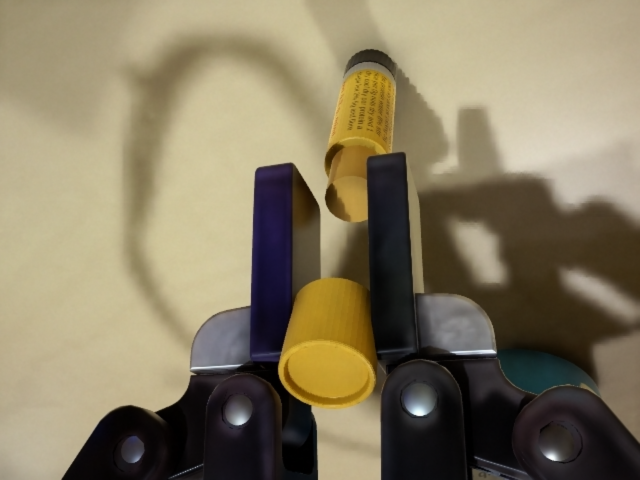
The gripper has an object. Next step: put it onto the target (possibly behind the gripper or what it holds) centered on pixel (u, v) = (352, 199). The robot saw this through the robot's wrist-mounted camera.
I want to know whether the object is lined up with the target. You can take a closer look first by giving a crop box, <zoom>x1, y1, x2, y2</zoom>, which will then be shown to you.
<zoom>200, 110, 480, 390</zoom>
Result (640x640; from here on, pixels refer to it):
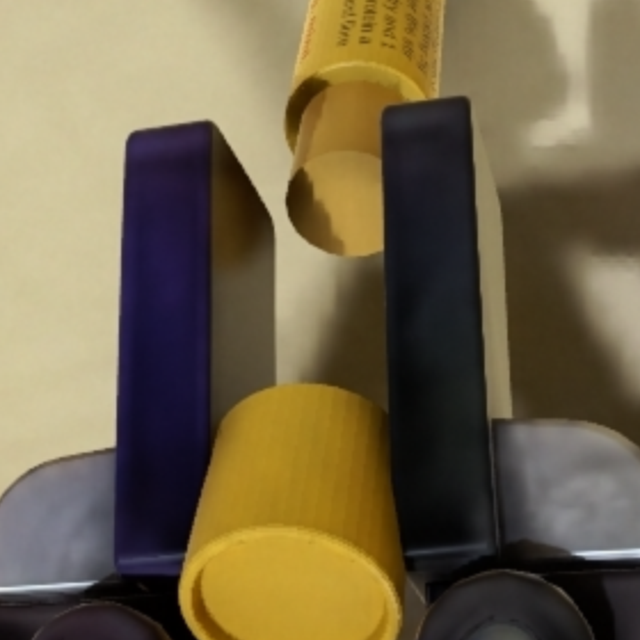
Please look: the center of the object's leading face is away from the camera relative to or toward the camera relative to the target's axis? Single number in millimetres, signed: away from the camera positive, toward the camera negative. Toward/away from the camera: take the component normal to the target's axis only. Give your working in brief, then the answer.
Leading end at [313, 458], target at [348, 205]
Gap along the axis ≈ 30.9 mm
Pushed straight on, it lands at [347, 226]
Its miss has a component of 21.6 px away from the camera
Scale that way ≈ 9.03 px/mm
Offset = 21.6 / 9.03 = 2.4 mm
=> 2.4
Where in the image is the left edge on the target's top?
[285, 196]
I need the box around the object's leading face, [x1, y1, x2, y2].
[213, 380, 414, 531]
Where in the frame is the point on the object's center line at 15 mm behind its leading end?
[289, 608]
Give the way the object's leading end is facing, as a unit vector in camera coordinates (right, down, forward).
[0.13, -0.59, 0.80]
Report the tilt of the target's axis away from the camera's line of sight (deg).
34°
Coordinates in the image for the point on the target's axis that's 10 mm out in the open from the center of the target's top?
[339, 269]
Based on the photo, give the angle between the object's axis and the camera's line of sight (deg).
43°
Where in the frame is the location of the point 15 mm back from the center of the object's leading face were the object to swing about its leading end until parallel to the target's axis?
[291, 611]
